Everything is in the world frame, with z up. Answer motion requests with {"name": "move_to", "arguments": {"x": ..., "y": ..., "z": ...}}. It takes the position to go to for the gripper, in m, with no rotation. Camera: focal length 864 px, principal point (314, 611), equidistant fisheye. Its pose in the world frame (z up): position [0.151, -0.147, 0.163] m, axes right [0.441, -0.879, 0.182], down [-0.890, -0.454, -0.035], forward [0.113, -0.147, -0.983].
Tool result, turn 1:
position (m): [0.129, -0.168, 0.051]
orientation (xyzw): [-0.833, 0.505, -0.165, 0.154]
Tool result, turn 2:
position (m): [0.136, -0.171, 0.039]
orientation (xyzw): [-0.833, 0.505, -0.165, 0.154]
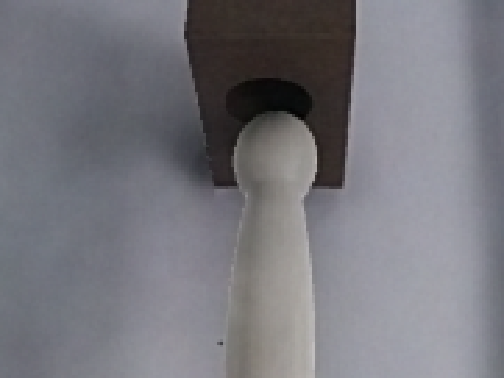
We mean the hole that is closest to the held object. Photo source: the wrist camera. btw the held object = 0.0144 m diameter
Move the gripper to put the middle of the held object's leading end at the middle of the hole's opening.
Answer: {"name": "move_to", "arguments": {"x": 0.136, "y": -0.169, "z": 0.042}}
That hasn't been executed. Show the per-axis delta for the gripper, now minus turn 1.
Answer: [0.007, -0.003, -0.012]
